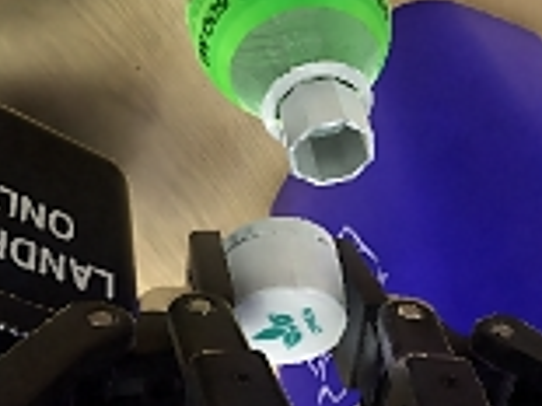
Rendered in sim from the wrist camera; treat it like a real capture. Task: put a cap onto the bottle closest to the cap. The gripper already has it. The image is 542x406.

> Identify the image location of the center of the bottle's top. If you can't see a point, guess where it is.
(332, 154)
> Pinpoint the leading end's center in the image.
(275, 259)
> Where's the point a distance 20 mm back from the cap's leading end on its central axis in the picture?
(283, 327)
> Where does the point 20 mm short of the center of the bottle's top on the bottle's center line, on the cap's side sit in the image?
(348, 211)
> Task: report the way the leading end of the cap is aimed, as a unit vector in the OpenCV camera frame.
[0.00, -0.76, 0.65]
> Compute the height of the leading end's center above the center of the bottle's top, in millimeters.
29.5 mm
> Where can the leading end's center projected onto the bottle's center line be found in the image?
(356, 241)
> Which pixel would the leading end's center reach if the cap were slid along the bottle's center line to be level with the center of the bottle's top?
(259, 171)
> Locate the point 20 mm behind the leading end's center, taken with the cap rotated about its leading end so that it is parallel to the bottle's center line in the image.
(287, 331)
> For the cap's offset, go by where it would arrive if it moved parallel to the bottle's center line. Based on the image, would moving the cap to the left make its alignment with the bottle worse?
Yes
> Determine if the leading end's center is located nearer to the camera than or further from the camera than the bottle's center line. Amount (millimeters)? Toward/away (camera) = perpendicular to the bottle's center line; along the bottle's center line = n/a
Further, 0.1 mm
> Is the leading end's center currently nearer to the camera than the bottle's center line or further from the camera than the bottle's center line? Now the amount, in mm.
Further, 0.1 mm
